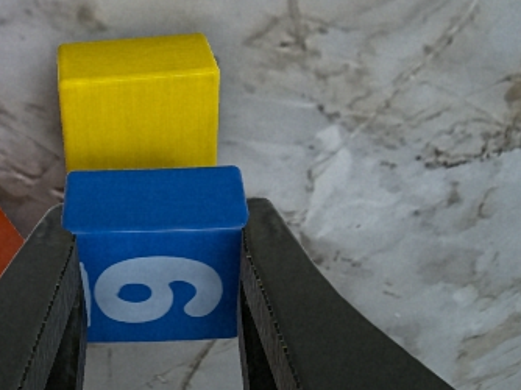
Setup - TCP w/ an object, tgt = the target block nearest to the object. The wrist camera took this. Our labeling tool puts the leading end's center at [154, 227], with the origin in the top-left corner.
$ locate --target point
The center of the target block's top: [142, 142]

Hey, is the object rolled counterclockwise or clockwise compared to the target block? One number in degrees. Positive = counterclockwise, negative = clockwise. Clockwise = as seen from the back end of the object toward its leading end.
0.3
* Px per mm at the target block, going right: 5.4
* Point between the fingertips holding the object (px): [155, 225]

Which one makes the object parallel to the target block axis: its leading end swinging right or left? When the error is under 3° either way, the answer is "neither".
Left

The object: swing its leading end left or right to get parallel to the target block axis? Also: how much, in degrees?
Left, 6.1°
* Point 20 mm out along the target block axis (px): [156, 215]

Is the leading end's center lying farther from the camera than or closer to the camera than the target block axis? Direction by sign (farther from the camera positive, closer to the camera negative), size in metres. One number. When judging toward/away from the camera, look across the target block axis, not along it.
0.0059
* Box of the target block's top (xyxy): [57, 70, 221, 206]
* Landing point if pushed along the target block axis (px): [143, 167]
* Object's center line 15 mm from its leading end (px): [157, 293]
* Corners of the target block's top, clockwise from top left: [57, 84], [221, 70], [216, 192], [70, 206]
